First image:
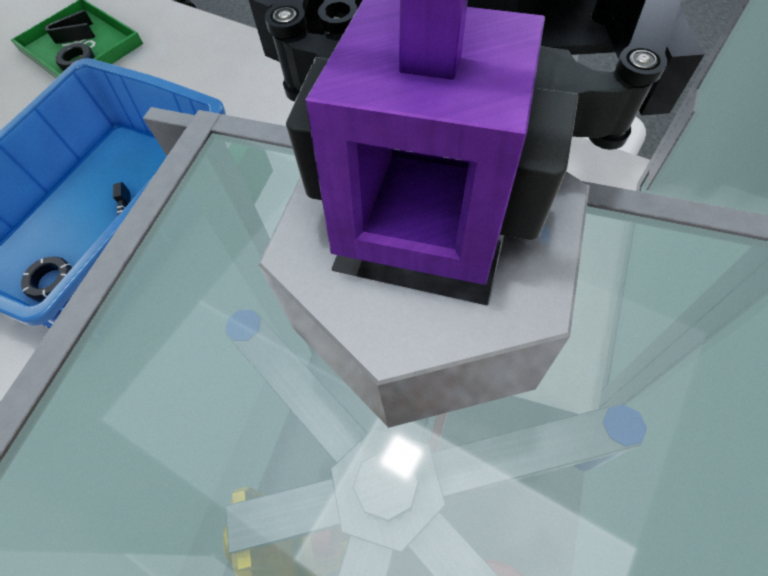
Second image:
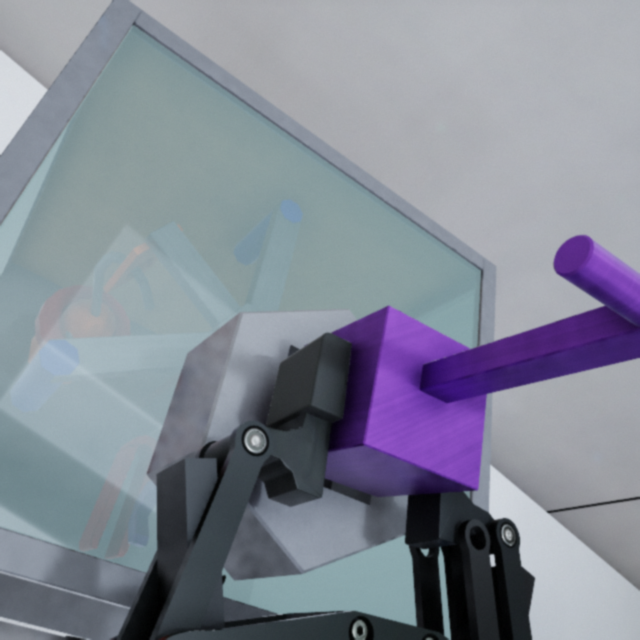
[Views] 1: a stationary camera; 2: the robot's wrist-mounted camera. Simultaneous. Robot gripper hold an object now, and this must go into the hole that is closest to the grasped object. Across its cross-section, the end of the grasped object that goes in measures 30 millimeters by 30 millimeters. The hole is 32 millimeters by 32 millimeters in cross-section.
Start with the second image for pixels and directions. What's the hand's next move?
Tilt the object's rear end 4° up in the image and 5° away from the camera, pivoting on its leading end. Shift the object 1 mm towards the camera. Then guide it straight in.

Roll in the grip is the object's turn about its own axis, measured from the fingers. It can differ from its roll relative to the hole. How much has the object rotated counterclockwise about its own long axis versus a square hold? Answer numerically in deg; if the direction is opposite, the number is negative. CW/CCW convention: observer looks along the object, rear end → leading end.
0
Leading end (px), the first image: (423, 212)
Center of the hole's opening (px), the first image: (427, 223)
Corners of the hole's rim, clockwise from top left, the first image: (376, 154), (516, 179), (488, 305), (330, 270)
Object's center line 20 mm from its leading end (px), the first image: (428, 131)
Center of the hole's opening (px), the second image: (329, 423)
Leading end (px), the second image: (340, 420)
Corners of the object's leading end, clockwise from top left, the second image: (304, 344), (395, 386), (377, 497), (275, 461)
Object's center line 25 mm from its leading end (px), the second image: (405, 404)
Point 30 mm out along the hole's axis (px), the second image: (410, 391)
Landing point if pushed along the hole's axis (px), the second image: (332, 424)
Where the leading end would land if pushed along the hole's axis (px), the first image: (423, 223)
